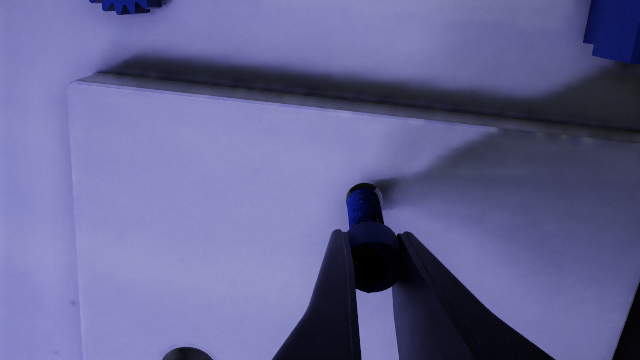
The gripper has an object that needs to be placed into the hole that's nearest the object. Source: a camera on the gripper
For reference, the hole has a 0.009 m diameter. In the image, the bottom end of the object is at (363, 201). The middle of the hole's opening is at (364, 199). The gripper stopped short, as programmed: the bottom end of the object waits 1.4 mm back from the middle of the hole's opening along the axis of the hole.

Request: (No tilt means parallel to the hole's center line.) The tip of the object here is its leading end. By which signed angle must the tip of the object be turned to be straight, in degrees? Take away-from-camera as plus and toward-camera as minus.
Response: +7°

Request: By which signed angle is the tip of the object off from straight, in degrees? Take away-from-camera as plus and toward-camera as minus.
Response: -7°

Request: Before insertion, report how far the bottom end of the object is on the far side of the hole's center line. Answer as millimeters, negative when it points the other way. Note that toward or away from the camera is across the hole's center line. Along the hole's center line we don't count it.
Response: 0
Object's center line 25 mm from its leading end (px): (370, 259)
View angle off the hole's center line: 22°
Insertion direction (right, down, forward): [0.03, -0.33, 0.94]
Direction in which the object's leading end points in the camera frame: [0.02, -0.44, 0.90]
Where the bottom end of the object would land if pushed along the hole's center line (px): (362, 199)
